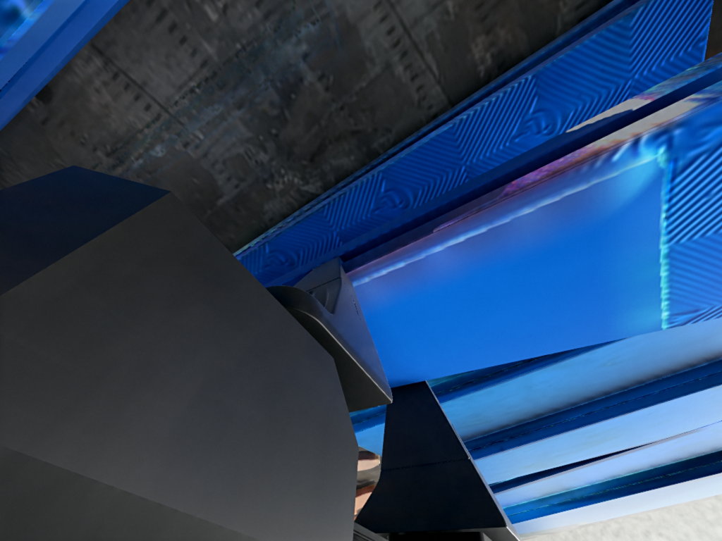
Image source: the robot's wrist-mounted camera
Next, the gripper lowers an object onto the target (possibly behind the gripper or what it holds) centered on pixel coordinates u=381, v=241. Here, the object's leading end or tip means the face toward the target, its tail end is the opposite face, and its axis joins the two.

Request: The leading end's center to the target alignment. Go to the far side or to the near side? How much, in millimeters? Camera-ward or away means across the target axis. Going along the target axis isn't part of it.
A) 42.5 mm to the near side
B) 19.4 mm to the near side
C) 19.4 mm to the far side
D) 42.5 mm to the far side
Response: B
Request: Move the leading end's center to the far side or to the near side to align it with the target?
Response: Near side
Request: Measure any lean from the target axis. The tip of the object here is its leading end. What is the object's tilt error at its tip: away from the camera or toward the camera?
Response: The tip is off by 3° toward the camera.
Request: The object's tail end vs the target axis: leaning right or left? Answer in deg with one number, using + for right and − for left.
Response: -7
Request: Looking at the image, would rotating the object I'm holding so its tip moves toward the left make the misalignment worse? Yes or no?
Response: No
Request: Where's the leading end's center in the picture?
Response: (347, 304)
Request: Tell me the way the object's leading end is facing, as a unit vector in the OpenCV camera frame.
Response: [0.07, -0.61, 0.79]
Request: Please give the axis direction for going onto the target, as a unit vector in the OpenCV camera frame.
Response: [-0.05, -0.56, 0.82]
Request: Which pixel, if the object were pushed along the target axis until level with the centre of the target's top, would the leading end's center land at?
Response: (347, 274)
